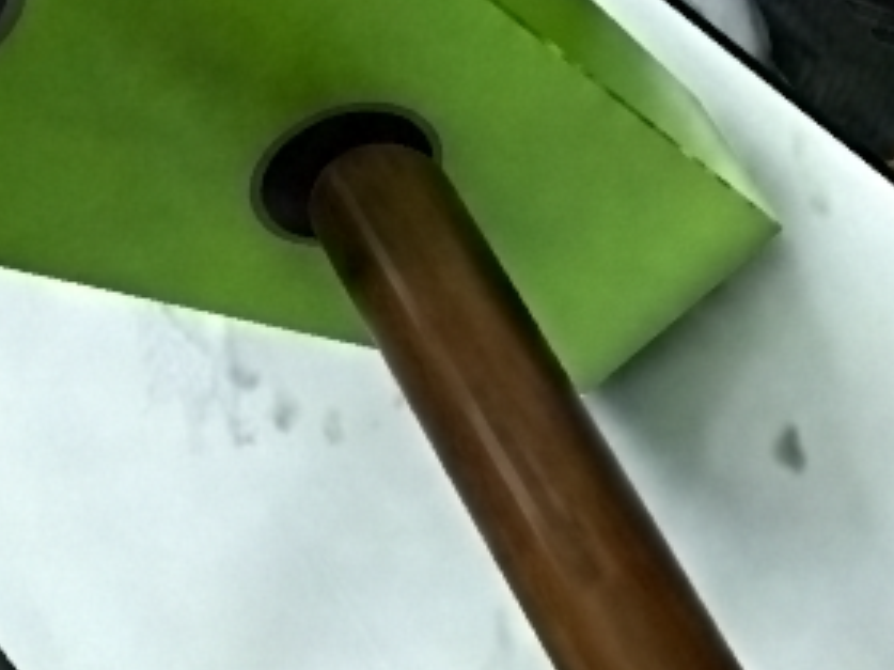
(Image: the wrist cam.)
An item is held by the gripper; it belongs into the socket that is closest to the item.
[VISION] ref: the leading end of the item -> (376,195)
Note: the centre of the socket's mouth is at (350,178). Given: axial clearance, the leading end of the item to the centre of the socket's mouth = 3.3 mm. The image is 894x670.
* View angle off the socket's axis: 54°
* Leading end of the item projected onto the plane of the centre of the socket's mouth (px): (363,172)
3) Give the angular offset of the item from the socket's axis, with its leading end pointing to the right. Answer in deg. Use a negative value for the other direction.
1
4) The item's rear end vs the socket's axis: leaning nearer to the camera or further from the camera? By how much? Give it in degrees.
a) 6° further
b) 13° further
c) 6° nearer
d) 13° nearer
d
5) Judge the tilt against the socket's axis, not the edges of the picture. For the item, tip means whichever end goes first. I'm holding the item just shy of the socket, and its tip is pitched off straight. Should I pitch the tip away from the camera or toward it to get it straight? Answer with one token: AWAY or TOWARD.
TOWARD
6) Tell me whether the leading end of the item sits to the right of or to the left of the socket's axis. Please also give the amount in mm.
Right, 2 mm
